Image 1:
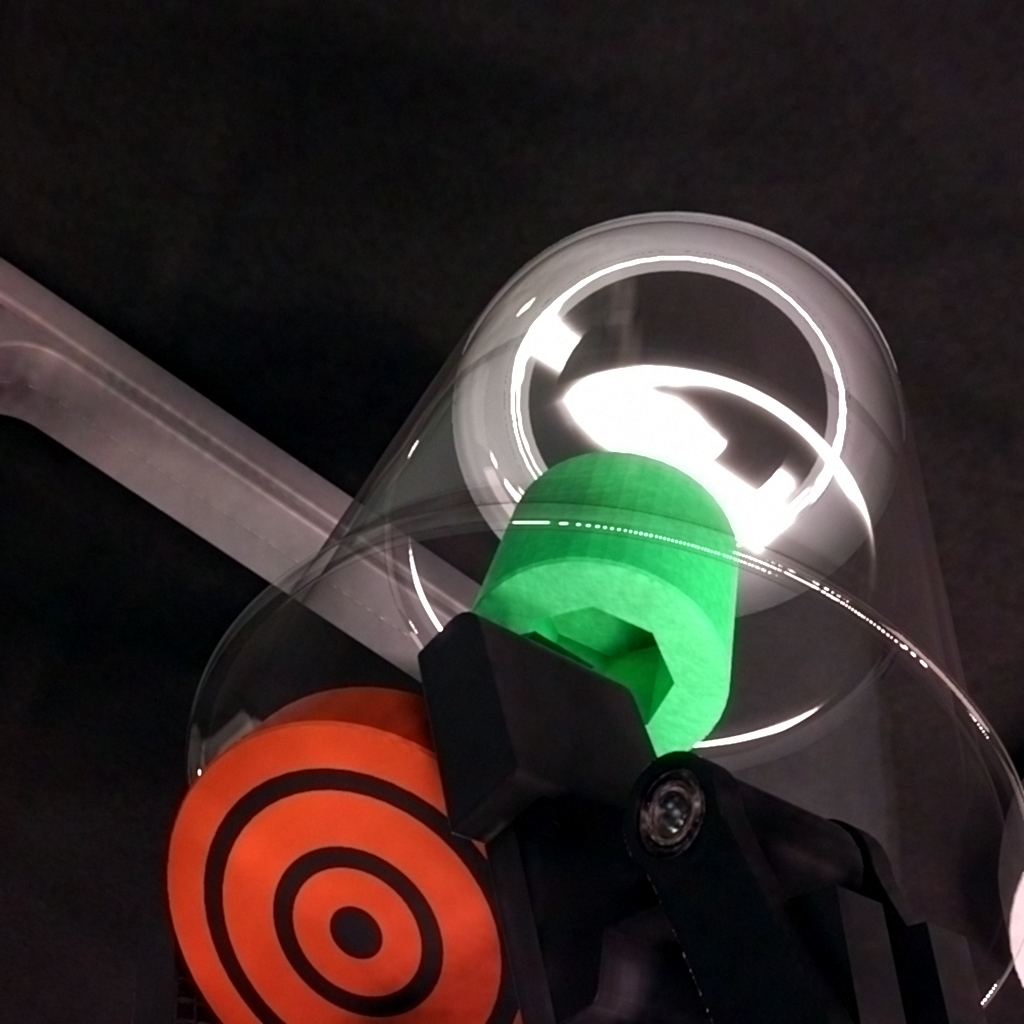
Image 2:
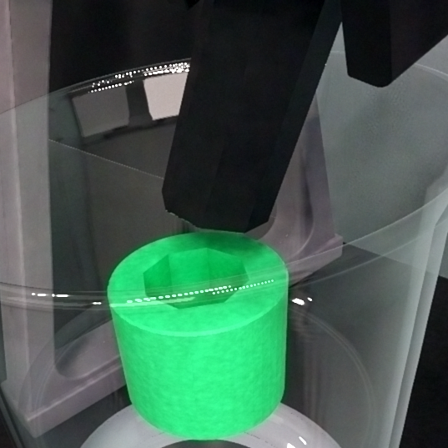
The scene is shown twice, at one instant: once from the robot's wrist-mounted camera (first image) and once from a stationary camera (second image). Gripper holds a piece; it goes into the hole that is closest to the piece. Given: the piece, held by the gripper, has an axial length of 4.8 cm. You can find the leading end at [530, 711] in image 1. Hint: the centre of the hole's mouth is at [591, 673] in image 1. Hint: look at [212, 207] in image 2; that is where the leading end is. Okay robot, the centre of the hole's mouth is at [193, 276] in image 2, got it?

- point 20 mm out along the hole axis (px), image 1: [566, 777]
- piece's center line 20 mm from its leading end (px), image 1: [473, 783]
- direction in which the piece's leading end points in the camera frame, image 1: [0.32, -0.22, 0.92]
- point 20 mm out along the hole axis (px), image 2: [185, 187]
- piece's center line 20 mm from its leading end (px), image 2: [243, 103]
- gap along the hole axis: 0.0128 m
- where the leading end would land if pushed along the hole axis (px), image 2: [216, 261]
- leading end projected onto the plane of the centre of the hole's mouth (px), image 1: [549, 648]

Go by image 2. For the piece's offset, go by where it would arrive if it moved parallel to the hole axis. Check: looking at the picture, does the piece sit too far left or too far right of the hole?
Too far right

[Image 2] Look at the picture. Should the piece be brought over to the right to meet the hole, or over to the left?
left

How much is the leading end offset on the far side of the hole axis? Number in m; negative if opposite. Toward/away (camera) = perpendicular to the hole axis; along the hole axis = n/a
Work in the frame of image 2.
0.0047

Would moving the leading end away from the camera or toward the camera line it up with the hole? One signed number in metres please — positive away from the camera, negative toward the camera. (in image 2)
-0.0047

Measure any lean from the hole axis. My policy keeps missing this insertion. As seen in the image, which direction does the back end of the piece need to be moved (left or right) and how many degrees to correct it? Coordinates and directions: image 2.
Left, 18 degrees

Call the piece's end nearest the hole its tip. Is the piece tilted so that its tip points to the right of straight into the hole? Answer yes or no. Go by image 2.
no

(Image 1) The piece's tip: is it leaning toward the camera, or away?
away
